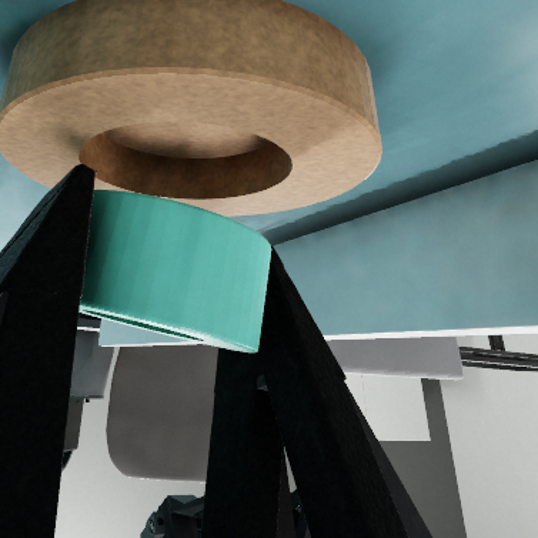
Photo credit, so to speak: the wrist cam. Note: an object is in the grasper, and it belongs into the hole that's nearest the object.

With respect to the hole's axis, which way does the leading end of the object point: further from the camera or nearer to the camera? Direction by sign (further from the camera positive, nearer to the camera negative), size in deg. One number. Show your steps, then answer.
If it were straight, the object would be seen about 76° from end-on
It's seen about 78° from end-on
Its back end leans 78 - 76 = 2° further from the camera, so its leading end points nearer to the camera
Final answer: -2

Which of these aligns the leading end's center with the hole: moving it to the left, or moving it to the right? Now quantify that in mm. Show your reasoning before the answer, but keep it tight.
Leading end at (166, 226), hole at (184, 167)
Gap along the axis ≈ 13.4 mm
Pushed straight in, it lands at (170, 165)
Its miss has a component of 14.1 px to the left
Scale that way ≈ 4.55 px/mm
Offset = 14.1 / 4.55 = 3.1 mm
Final answer: 3.1 mm right
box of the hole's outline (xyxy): [78, 121, 292, 199]
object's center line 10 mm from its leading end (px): (155, 276)
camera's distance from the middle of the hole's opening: 11.0 cm
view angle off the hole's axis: 70 deg
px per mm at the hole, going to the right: 4.5
